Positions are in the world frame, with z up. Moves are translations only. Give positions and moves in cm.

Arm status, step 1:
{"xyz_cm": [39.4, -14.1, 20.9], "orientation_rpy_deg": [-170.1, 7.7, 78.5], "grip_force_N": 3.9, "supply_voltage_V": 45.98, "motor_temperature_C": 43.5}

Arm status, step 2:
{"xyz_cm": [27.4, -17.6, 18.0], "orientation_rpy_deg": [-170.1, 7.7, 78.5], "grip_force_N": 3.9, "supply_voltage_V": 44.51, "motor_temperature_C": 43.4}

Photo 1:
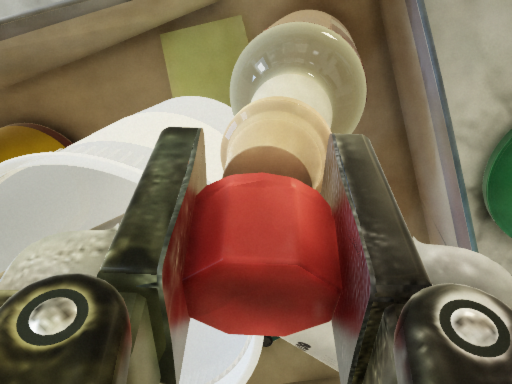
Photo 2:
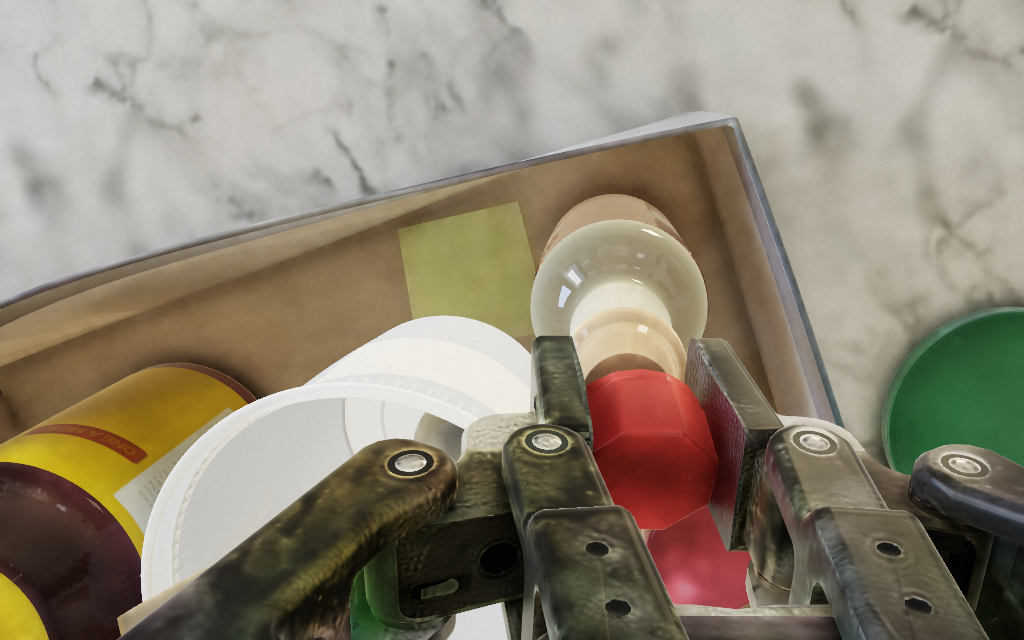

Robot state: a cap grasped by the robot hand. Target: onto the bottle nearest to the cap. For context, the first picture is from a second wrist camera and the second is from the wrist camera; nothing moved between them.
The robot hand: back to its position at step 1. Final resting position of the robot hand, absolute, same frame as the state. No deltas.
[39.4, -14.1, 20.9]
